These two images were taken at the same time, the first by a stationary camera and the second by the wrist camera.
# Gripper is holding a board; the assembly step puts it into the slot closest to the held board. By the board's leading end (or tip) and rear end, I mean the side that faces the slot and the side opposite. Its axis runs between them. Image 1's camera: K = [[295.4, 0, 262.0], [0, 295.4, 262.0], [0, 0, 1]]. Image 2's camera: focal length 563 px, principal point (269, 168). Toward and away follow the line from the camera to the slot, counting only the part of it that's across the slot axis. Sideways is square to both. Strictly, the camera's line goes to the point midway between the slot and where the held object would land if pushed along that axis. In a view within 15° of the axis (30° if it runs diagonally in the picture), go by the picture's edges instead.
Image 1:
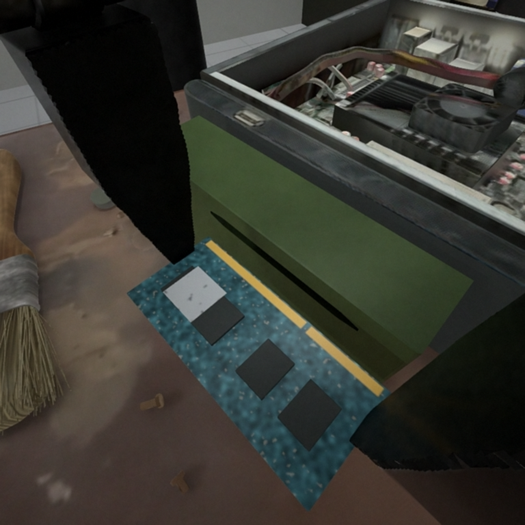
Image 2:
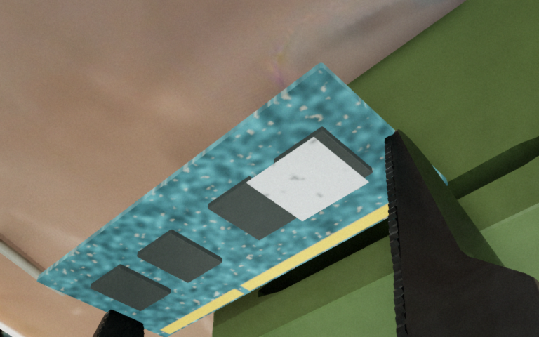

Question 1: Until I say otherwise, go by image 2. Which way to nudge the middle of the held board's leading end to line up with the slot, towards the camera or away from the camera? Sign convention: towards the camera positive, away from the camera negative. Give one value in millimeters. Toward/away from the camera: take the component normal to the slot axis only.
+2
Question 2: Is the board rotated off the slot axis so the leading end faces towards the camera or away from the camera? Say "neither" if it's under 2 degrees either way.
neither
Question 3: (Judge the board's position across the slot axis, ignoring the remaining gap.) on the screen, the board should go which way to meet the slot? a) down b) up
b
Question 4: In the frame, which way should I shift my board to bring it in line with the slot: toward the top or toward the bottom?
top
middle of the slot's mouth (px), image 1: (273, 262)
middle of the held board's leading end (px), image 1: (284, 302)
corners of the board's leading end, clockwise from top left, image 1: (208, 236), (392, 393), (390, 394), (209, 238)
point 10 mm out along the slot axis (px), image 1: (252, 280)
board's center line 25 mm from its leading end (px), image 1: (215, 366)
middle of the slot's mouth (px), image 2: (388, 225)
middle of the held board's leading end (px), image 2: (284, 271)
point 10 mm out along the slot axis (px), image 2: (355, 199)
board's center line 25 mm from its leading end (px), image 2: (177, 206)
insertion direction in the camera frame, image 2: [0.69, 0.51, 0.51]
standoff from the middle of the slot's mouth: 12 mm
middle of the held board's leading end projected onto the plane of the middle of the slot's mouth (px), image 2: (327, 297)
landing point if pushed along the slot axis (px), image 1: (312, 276)
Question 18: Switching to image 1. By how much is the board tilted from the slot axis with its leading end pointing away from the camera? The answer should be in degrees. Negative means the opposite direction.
+1
